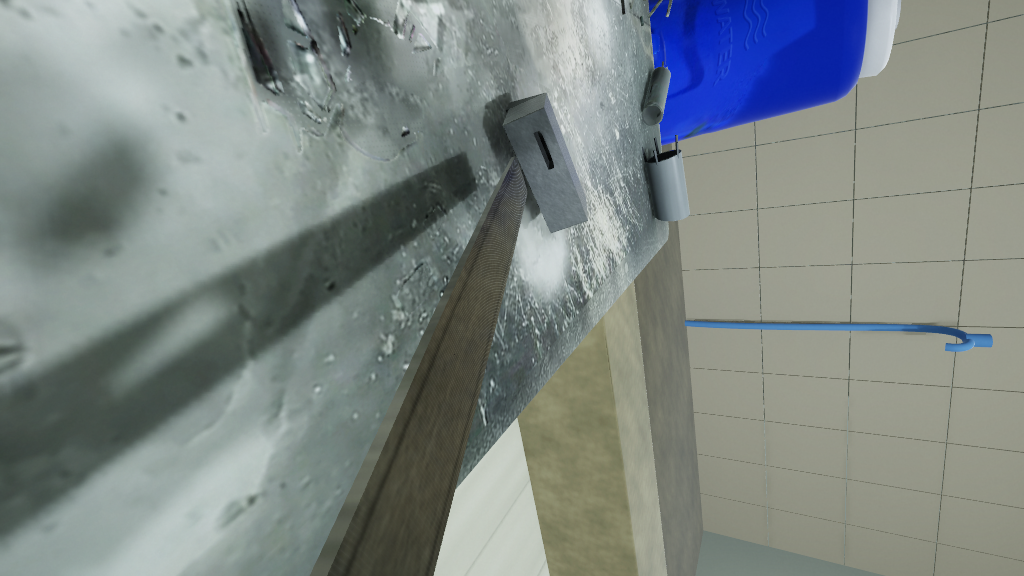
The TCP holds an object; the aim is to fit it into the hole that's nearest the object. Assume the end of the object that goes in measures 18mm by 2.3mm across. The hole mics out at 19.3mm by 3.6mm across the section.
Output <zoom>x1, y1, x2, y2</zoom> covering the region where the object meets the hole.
<zoom>440, 110, 600, 270</zoom>
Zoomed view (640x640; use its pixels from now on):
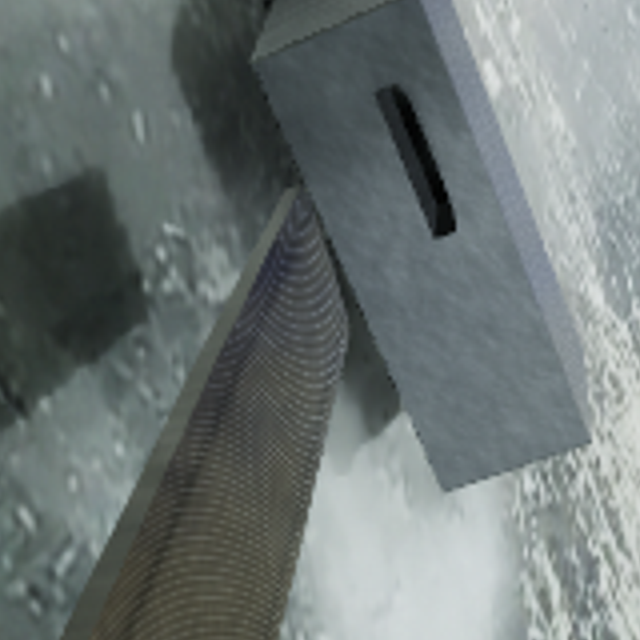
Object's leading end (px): [320, 262]
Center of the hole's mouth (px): [418, 162]
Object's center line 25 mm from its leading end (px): [291, 351]
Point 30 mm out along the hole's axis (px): [408, 259]
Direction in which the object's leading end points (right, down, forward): [0.13, -0.55, 0.82]
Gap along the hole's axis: 25.7 mm
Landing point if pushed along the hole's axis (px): [337, 179]
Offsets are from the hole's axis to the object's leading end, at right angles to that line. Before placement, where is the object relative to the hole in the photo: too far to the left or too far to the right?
It's too far to the left.
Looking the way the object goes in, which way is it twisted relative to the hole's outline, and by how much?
Clockwise, 5.7°
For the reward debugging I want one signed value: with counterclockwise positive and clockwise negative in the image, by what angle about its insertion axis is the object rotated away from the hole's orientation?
-5.7°
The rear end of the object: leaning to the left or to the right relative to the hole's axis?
Left
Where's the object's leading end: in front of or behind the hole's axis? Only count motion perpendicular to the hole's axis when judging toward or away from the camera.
Behind
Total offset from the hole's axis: 9.9 mm
